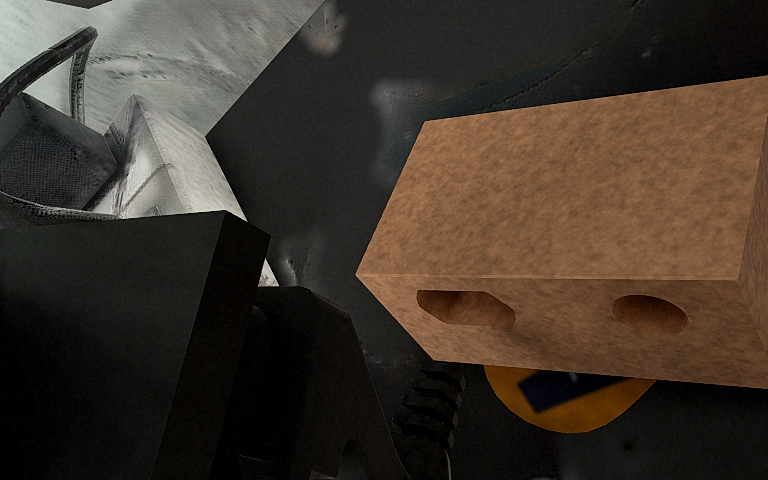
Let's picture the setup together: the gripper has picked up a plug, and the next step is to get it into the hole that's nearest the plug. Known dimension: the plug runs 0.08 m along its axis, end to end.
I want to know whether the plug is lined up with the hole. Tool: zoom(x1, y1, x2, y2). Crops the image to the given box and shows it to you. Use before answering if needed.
zoom(360, 230, 610, 480)
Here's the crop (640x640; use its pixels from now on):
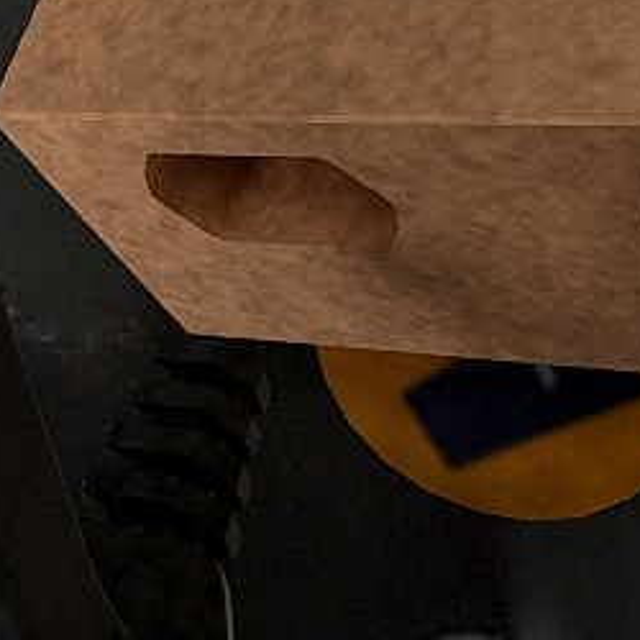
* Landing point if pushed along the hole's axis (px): (269, 214)
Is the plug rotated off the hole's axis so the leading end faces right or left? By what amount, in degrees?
0 deg
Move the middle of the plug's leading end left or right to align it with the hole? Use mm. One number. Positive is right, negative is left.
-1
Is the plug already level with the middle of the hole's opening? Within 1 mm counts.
No
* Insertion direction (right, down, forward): [0.36, -0.80, 0.48]
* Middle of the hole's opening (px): (268, 201)
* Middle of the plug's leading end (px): (215, 364)
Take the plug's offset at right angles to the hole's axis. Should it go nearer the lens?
Yes
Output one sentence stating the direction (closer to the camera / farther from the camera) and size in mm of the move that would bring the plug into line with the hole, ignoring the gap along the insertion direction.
Move it 3 mm closer to the camera.
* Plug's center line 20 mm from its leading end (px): (140, 571)
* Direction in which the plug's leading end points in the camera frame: [0.35, -0.80, 0.49]
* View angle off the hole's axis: 64 deg
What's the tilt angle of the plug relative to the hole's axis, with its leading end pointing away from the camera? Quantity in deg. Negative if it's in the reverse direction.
1
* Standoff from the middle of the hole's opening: 16 mm
